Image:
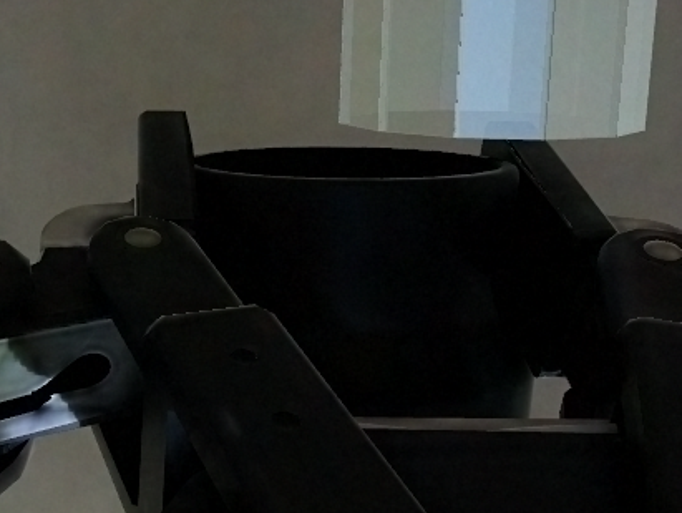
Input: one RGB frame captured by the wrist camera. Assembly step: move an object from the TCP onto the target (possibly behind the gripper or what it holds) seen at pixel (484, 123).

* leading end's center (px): (343, 160)
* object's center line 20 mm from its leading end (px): (340, 299)
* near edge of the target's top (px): (493, 139)
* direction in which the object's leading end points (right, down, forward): [-0.01, -0.99, -0.17]
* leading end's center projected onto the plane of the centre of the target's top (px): (344, 124)
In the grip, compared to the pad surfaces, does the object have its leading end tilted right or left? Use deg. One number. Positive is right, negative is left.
-1
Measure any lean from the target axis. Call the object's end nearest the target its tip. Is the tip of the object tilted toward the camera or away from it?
away
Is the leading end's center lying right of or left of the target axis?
left
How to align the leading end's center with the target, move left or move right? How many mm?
right, 19 mm
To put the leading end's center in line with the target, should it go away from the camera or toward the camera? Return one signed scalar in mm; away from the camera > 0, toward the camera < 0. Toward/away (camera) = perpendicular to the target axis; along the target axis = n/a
7
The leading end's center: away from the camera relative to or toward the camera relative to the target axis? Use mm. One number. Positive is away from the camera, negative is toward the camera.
-7
